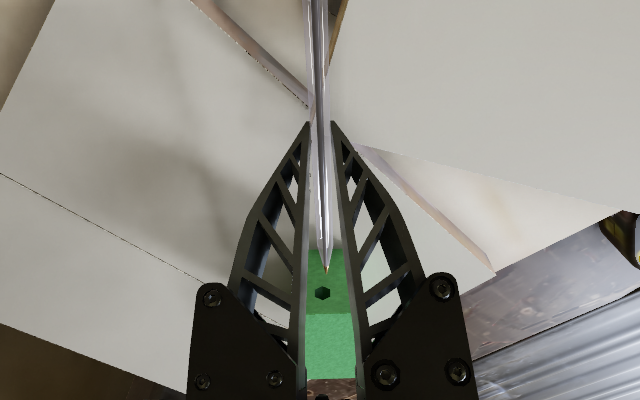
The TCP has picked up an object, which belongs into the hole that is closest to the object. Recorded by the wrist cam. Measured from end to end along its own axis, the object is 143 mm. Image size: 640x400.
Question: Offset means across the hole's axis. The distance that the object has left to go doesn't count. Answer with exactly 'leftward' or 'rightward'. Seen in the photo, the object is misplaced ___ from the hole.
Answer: rightward

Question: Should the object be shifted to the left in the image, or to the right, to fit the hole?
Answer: It should be shifted to the left.

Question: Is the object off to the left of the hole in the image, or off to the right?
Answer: It's off to the right.

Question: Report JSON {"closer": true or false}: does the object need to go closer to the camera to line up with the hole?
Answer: {"closer": false}

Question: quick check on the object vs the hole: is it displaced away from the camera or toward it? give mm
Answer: toward the camera, 1.8 mm

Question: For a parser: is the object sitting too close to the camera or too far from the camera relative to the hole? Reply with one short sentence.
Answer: It is too close to the camera.
